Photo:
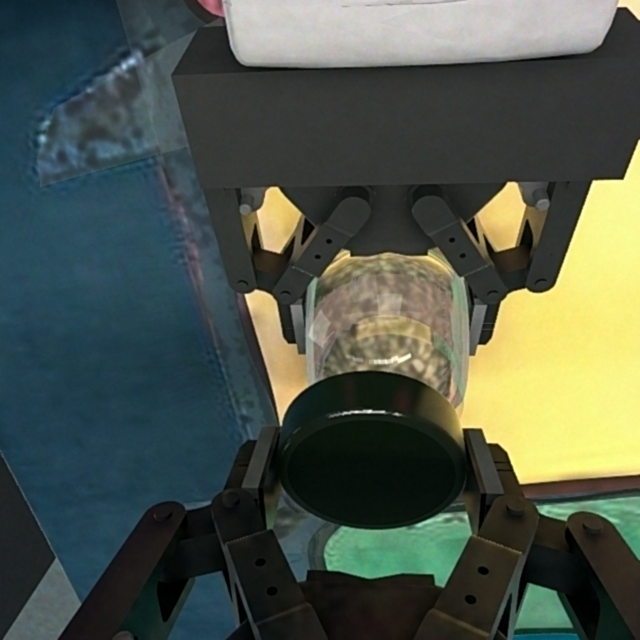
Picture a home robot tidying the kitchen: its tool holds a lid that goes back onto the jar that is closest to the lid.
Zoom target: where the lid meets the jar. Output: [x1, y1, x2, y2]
[200, 290, 500, 590]
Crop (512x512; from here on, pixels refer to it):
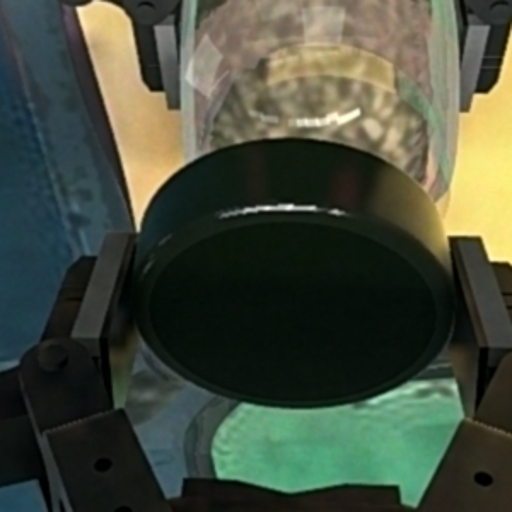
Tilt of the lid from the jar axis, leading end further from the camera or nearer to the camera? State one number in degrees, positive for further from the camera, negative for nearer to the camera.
-13
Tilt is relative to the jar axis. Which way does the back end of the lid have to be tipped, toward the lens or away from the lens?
Toward the lens
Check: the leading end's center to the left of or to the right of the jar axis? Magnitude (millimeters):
Left, 6.9 mm
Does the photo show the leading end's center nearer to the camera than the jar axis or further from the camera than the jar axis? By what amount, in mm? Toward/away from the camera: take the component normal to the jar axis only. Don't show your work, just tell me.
Further, 0.3 mm
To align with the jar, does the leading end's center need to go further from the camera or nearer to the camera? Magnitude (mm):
Nearer, 0.3 mm
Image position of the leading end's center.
(291, 248)
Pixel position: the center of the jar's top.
(319, 165)
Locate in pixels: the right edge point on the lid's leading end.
(446, 249)
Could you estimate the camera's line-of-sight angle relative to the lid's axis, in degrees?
49 degrees
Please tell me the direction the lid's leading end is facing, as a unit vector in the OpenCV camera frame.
[0.08, -0.60, 0.80]
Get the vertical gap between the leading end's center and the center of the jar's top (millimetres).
33.6 mm
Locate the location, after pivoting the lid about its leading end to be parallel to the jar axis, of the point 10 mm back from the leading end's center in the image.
(290, 278)
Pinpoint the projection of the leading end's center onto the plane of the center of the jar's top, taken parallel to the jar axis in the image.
(291, 166)
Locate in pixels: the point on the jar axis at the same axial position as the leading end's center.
(323, 247)
